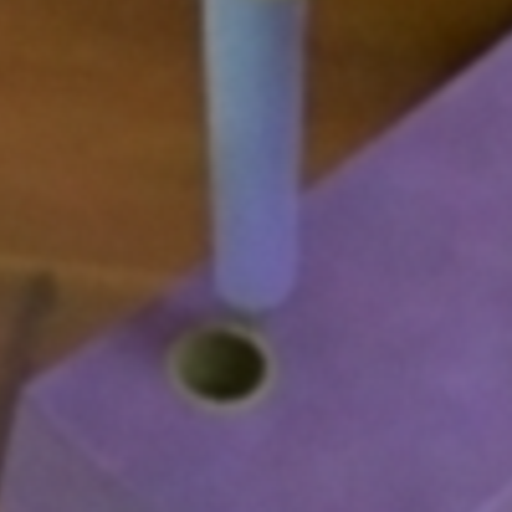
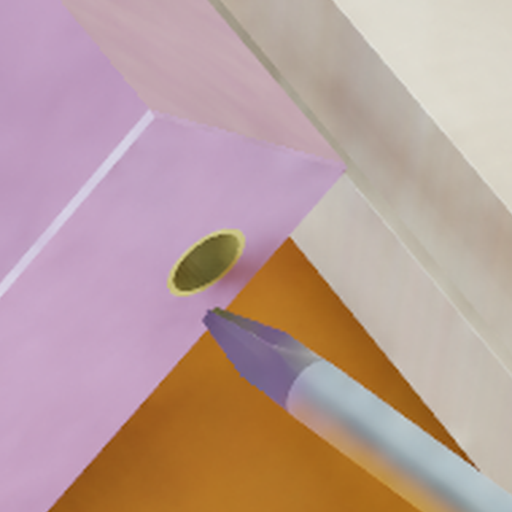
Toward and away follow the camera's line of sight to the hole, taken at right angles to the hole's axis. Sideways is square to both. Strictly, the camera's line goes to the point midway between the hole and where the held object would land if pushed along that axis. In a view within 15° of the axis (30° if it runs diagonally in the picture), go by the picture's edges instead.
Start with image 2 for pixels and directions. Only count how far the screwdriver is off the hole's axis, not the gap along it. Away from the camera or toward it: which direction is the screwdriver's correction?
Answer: Toward the camera.
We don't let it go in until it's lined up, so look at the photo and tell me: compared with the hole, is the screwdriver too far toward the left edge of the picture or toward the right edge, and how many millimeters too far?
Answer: Toward the left edge, 2.6 mm
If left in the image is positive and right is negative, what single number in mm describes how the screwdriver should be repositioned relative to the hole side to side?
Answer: -2.6 mm
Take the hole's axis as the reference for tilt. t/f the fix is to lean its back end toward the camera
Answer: false
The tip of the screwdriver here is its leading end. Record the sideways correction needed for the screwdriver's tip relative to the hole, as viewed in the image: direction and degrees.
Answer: Right, 12°
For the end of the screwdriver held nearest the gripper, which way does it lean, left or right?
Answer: right
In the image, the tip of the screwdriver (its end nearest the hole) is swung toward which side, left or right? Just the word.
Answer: left
